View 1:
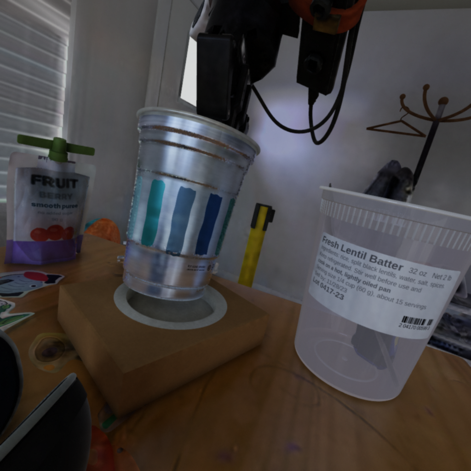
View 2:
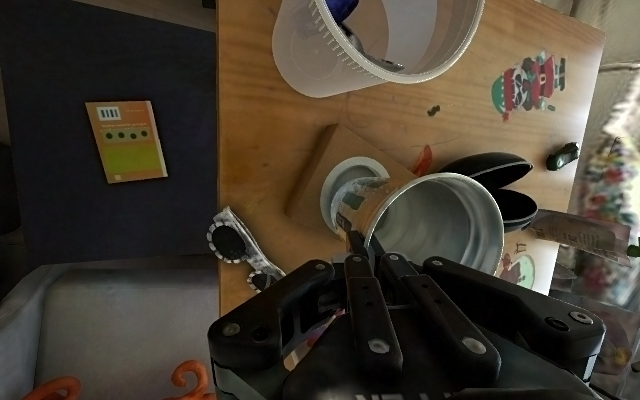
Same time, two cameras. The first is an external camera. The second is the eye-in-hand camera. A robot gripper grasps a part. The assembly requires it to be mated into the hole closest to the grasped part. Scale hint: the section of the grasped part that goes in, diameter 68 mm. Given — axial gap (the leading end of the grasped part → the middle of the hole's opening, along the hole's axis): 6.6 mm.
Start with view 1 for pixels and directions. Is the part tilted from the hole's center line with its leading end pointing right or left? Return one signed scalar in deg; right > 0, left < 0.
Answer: -3.6
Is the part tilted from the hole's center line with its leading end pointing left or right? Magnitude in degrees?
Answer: Left, 3.6°
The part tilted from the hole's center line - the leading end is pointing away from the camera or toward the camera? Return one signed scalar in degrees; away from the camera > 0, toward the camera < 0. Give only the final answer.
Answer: -8.0
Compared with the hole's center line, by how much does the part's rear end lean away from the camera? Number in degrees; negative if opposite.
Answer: 8.0
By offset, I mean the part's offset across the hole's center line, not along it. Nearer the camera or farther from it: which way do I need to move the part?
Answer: Nearer the camera.
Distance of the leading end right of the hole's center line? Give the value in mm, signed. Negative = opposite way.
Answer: -8.3
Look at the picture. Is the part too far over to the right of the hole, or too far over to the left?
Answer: left
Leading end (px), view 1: (164, 285)
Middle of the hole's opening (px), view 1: (173, 297)
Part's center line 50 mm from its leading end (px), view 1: (179, 226)
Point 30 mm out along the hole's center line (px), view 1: (179, 262)
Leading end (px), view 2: (360, 208)
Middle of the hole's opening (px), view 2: (358, 198)
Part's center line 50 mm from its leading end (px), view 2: (382, 221)
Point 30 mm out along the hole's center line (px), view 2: (374, 204)
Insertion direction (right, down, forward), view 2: [-0.37, -0.18, 0.91]
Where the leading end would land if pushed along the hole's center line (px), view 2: (357, 207)
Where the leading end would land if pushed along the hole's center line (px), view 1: (163, 293)
